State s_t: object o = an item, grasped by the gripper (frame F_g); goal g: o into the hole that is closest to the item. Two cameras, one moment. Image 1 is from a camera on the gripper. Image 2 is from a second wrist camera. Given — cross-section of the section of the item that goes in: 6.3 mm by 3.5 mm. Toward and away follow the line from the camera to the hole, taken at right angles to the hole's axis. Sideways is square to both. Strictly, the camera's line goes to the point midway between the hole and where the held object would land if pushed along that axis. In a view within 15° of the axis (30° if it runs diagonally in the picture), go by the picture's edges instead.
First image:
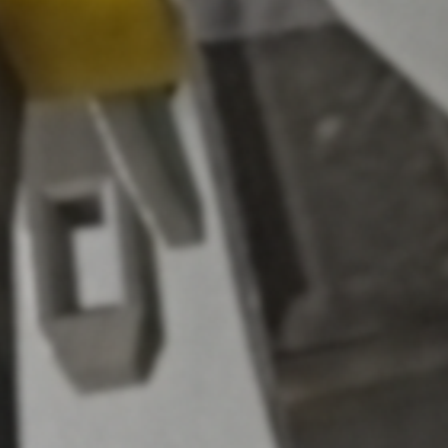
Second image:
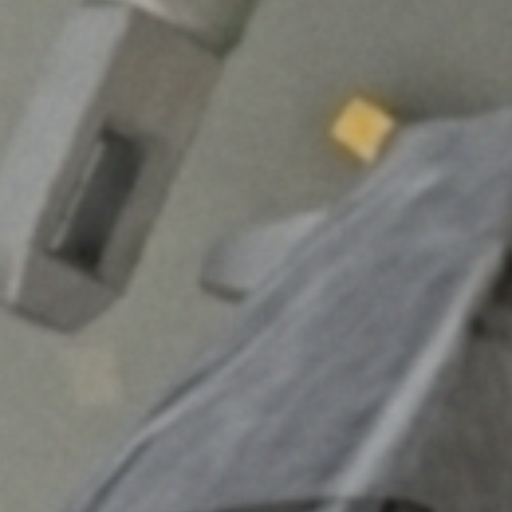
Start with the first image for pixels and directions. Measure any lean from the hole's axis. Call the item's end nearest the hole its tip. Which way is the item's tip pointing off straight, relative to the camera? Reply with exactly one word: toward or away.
toward
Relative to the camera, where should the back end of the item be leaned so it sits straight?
Toward the camera
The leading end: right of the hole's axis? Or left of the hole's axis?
Right
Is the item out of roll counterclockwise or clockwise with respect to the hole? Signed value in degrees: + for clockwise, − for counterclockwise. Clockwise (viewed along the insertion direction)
+1.9
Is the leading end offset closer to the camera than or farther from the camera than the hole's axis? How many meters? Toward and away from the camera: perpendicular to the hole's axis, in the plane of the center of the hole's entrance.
0.0046 m closer
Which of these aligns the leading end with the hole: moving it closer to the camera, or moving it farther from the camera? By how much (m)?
0.0046 m farther
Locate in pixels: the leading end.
[185, 228]
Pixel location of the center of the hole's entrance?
[81, 246]
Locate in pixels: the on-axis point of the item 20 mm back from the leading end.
[127, 90]
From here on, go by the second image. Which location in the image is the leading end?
[217, 270]
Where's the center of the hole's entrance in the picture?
[107, 198]
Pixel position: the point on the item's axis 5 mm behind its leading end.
[259, 267]
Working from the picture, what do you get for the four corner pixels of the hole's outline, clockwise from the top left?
[111, 119], [161, 148], [104, 275], [53, 249]
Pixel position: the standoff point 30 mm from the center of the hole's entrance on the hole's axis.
[353, 232]
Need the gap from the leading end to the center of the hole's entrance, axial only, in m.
0.0032
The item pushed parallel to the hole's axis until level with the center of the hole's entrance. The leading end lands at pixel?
[194, 265]
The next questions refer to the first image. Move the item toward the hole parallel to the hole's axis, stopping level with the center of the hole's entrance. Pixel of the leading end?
[193, 243]
